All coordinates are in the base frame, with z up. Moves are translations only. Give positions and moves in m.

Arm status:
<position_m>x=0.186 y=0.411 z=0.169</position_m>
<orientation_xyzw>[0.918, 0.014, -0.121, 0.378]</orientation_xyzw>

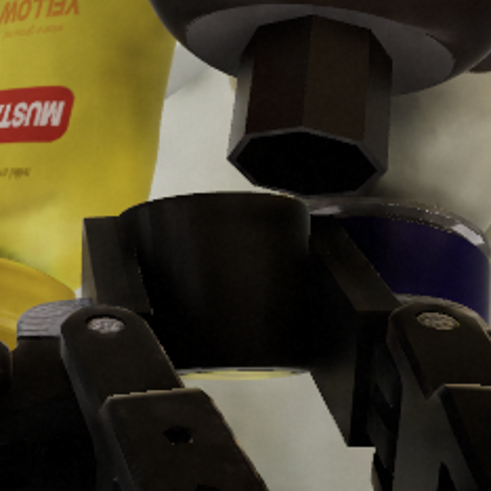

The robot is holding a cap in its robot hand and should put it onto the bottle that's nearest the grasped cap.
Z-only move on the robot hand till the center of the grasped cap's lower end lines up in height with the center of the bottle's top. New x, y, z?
x=0.186 y=0.411 z=0.158

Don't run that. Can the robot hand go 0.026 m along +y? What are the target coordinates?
x=0.186 y=0.437 z=0.169
